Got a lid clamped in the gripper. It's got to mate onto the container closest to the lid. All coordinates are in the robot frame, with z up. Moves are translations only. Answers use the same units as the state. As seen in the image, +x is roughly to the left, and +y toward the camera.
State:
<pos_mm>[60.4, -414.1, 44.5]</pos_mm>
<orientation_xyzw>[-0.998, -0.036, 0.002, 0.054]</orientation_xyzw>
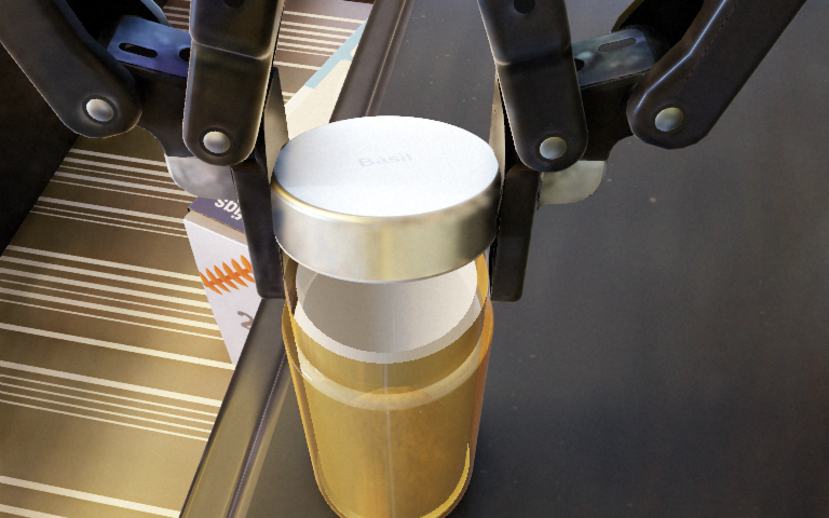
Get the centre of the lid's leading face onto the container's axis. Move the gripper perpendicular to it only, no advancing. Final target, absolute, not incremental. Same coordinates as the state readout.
[59.1, -402.7, 44.5]
